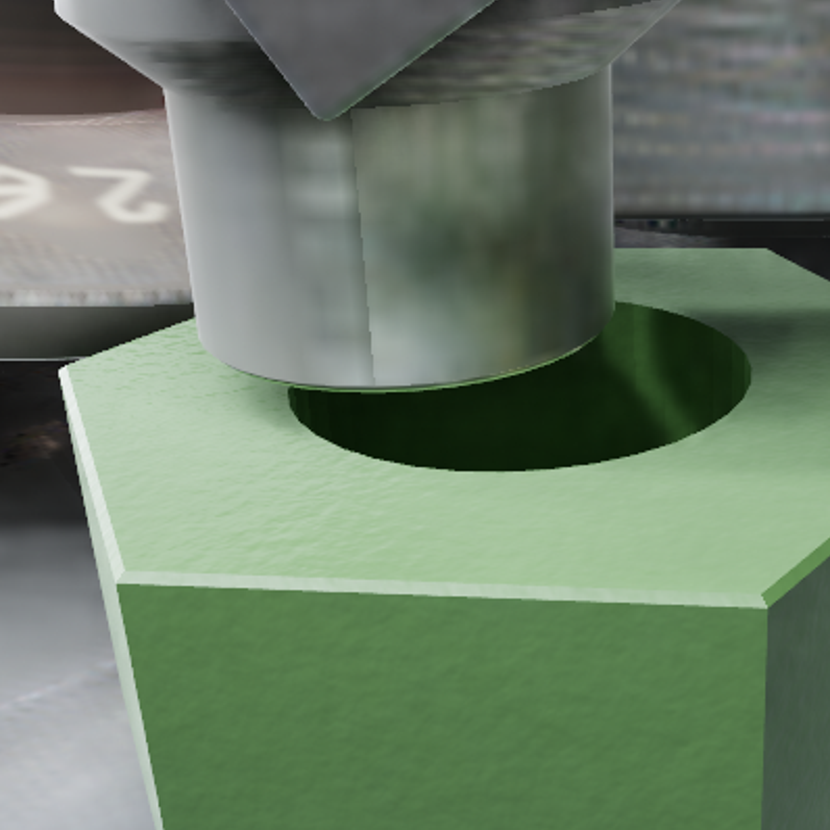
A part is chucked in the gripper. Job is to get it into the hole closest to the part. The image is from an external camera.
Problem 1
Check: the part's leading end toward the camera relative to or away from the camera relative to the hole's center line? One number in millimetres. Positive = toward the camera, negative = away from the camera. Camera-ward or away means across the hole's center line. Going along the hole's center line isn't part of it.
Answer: -2.3
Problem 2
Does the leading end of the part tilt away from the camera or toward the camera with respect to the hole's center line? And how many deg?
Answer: toward, 1 degree
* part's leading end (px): [408, 320]
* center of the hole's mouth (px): [519, 372]
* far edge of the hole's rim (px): [507, 298]
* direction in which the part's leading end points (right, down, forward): [0.04, 0.91, 0.41]
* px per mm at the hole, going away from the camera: 4.0
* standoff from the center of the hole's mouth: 4.9 mm
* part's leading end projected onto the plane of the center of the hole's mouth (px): [413, 370]
